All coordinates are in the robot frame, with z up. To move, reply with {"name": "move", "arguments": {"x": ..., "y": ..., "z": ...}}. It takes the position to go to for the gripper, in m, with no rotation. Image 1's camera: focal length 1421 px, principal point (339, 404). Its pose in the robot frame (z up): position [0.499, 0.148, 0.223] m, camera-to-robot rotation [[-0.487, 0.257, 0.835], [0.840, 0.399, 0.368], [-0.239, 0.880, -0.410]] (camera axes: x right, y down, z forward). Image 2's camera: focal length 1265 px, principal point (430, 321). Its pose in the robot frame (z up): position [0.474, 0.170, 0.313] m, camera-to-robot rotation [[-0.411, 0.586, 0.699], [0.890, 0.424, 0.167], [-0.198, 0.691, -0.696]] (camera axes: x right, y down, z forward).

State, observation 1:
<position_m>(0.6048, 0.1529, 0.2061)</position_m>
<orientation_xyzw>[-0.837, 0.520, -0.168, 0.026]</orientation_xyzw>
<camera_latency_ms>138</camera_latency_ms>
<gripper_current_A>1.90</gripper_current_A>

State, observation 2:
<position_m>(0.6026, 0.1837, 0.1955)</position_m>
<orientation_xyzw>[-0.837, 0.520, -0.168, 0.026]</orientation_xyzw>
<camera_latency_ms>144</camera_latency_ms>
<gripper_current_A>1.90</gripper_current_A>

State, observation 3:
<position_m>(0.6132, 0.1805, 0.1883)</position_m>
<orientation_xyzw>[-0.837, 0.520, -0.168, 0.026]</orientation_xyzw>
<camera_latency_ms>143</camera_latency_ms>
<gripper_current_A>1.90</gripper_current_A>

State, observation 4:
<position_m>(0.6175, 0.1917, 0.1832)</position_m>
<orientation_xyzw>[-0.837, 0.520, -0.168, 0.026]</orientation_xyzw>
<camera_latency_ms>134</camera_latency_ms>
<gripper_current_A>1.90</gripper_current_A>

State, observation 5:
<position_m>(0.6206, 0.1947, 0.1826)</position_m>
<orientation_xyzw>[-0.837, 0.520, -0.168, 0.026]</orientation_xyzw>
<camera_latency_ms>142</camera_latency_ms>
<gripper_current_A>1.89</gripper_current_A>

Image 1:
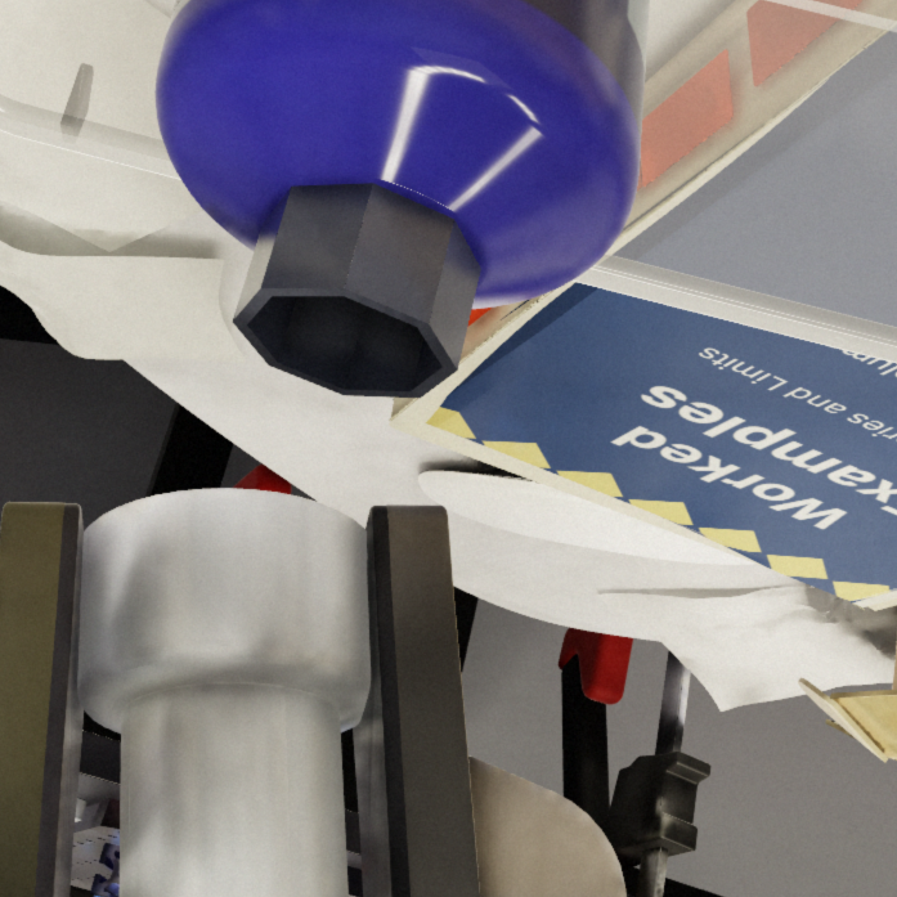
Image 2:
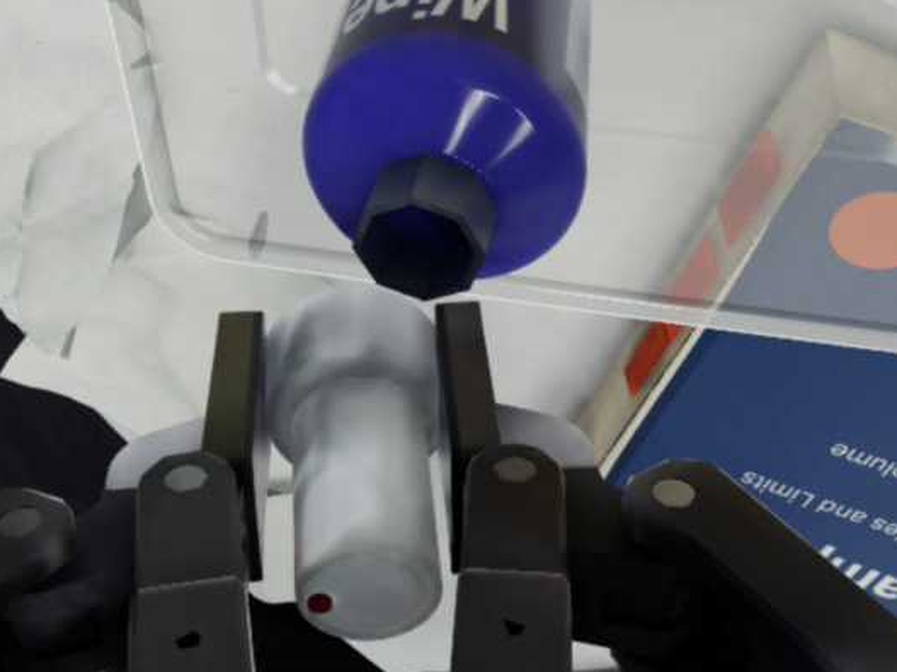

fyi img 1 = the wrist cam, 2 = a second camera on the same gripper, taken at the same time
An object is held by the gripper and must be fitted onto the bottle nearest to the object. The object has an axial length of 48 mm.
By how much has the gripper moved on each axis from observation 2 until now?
(0.0180, 0.0110, -0.0129)

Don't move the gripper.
{"name": "move", "arguments": {"x": 0.6206, "y": 0.1947, "z": 0.1826}}
